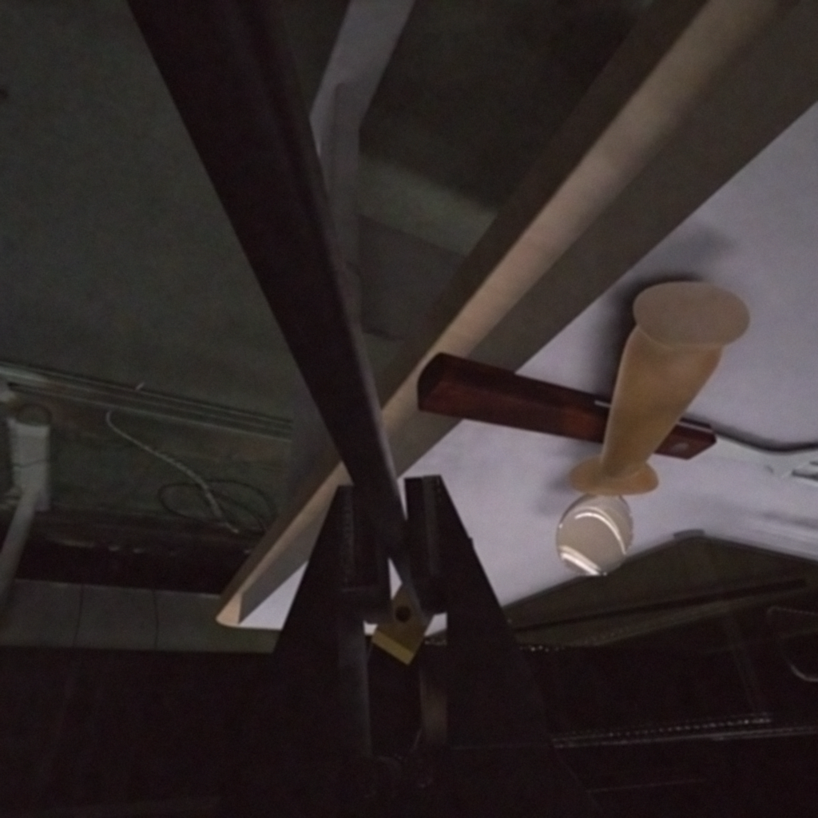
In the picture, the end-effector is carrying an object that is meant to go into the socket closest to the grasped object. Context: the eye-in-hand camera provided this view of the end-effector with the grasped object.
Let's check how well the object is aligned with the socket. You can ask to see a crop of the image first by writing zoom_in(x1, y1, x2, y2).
zoom_in(380, 570, 480, 670)
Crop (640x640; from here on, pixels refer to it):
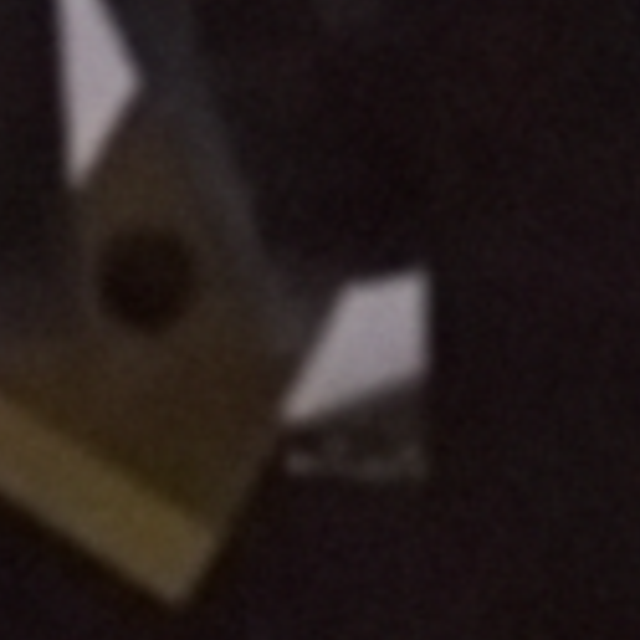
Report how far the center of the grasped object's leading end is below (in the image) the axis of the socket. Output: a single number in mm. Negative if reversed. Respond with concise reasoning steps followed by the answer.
Leading end at (285, 323), socket at (147, 276)
Gap along the axis ≈ 1.6 mm
Pushed straight in, it lands at (282, 329)
Its miss has a component of 48.9 px toward the bottom of the picture
Scale that way ≈ 16.53 px/mm
Offset = 48.9 / 16.53 = 3.0 mm
=> 3.0
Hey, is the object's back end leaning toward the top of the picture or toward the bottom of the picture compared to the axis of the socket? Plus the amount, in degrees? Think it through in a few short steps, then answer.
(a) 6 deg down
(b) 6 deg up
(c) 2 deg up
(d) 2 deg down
Leading end at (285, 323)
50 mm back along its center line: (240, 192)
If it were straight, that would be at (416, 92)
The difference has a component of 99.1 px toward the bottom of the picture
At about 20.27 px/mm, that's 99.1 / 20.27 = 4.9 mm
Its back end leans asin(4.9 / 50) = 6° that way, so its leading end points toward the top of the picture
=> a
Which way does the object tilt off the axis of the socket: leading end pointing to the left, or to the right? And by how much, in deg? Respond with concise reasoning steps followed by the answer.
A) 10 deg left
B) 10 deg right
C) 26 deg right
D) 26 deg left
Leading end at (285, 323)
50 mm back along its center line: (240, 192)
If it were straight, that would be at (416, 92)
The difference has a component of 175.5 px to the left
At about 19.67 px/mm, that's 175.5 / 19.67 = 8.9 mm
Its back end leans asin(8.9 / 50) = 10° that way, so its leading end points to the right
=> B
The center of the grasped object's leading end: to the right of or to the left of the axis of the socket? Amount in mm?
8.6 mm right
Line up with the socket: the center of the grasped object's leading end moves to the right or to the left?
left
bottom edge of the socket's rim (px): (146, 331)
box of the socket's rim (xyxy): [95, 223, 198, 330]
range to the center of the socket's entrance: 23.1 cm
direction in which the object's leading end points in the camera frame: [0.07, 0.48, 0.87]
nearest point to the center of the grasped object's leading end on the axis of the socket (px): (149, 270)
